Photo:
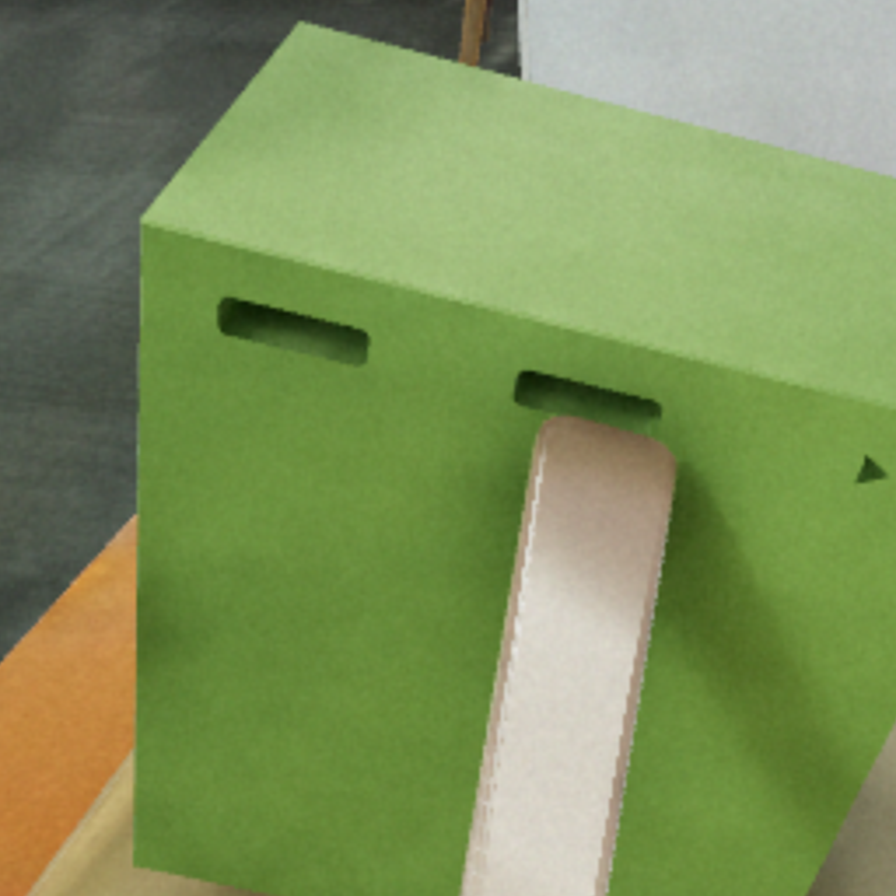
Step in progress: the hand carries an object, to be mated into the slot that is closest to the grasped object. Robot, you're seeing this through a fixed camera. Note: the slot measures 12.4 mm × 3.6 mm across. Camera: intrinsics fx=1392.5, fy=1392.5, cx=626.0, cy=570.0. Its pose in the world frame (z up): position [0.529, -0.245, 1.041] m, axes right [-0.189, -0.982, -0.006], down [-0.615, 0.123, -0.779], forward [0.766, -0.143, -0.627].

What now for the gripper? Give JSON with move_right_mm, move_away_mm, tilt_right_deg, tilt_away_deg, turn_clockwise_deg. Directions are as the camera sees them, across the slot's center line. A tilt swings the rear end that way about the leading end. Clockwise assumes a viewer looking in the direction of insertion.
{"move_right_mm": -2.2, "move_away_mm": -2.2, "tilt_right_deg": 0, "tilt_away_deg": 2, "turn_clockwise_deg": -2}

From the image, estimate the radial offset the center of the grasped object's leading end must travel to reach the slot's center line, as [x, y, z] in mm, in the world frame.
[0.5, 1.8, 2.5]

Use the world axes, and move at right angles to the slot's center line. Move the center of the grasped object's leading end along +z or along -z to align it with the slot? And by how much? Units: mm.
+z, 2.5 mm

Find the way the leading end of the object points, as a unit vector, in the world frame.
[0.96, -0.26, -0.03]
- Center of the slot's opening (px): (587, 403)
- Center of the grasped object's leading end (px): (609, 437)
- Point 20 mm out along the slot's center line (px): (560, 552)
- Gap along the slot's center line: 1.2 mm
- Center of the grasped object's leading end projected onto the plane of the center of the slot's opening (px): (610, 429)
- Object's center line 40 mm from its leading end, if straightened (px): (552, 800)
